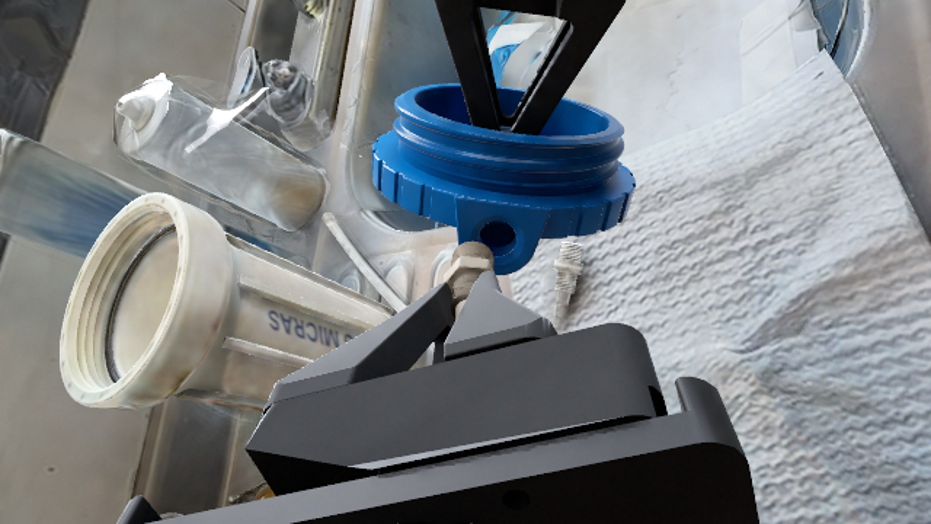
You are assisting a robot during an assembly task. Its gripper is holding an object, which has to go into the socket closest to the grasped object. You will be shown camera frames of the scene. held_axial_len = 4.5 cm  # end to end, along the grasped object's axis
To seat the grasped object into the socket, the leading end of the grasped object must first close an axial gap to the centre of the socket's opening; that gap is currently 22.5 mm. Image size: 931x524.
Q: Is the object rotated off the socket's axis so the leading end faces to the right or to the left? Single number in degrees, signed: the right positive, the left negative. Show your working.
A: Leading end at (472, 258)
10 mm back along its center line: (471, 275)
If it were straight, that would be at (471, 272)
The difference has a component of 0.8 px to the right
At about 3.25 px/mm, that's 0.8 / 3.25 = 0.2 mm
Its back end leans asin(0.2 / 10) = 1° that way, so its leading end points to the left
Final answer: -1

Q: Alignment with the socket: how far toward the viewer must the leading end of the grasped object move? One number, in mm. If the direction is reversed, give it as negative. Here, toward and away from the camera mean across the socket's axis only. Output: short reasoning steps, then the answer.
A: Leading end at (472, 258), socket at (497, 241)
Gap along the axis ≈ 22.5 mm
Pushed straight in, it lands at (476, 231)
Its miss has a component of 7.9 px toward the viewer
Scale that way ≈ 2.61 px/mm
Offset = 7.9 / 2.61 = 3.0 mm
Final answer: -3.0
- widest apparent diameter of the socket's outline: 49 px
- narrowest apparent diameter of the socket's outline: 44 px
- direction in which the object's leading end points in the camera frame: [0.04, -0.51, 0.86]
